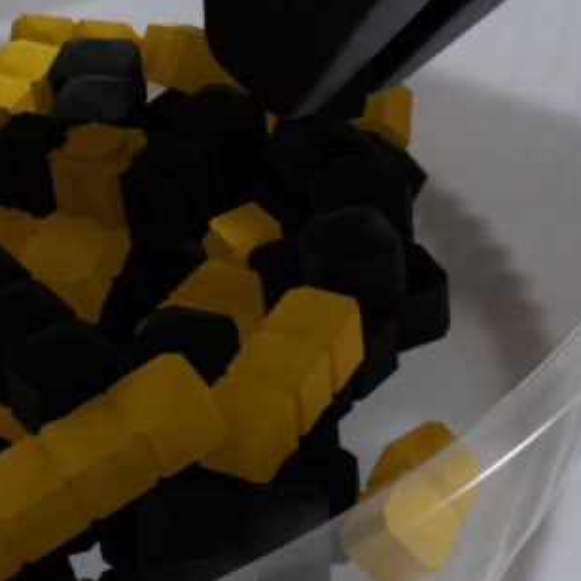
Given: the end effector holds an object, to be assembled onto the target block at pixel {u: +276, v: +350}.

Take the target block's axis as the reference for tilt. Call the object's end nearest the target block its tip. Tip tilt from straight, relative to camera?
10° toward the camera.
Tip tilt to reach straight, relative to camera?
10° away from the camera.
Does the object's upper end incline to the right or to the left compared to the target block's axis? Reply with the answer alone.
right
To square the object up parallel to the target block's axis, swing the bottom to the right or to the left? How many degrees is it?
right, 11°
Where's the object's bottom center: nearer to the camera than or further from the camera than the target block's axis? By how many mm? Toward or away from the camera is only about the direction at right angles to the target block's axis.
further, 10 mm
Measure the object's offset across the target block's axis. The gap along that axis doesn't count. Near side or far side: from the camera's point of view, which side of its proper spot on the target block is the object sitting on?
Far side
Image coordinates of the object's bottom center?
(307, 104)
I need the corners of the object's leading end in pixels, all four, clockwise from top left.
(238, 95), (313, 80), (375, 114), (300, 130)
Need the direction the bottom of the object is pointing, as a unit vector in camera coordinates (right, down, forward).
[-0.14, 0.85, 0.51]
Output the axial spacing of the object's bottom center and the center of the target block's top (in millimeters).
19 mm
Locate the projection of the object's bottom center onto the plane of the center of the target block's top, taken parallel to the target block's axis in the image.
(325, 280)
